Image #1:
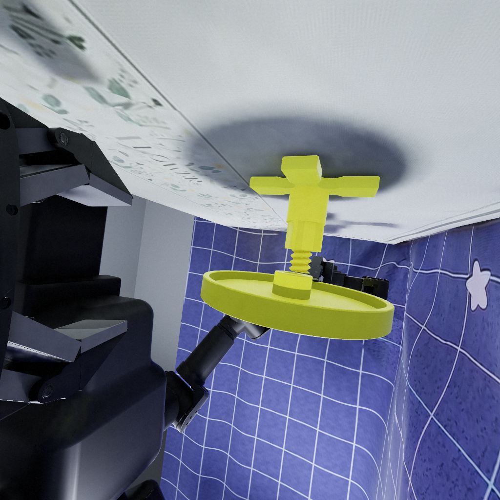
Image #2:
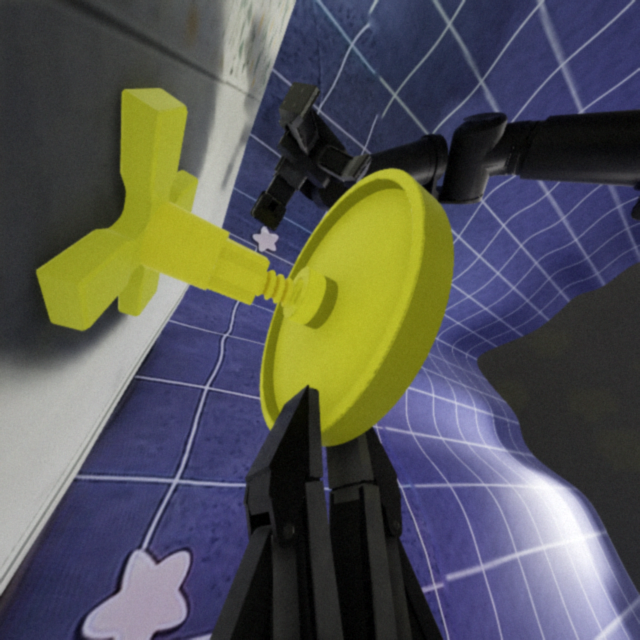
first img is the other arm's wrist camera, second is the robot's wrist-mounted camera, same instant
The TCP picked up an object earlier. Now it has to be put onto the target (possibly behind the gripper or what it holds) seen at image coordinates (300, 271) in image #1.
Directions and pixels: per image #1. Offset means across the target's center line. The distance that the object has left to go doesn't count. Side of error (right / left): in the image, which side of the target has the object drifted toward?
Left

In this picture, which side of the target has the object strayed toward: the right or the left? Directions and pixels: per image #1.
It has strayed toward the left.

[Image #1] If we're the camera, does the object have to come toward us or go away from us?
toward us

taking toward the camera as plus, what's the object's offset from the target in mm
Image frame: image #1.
-3.5 mm
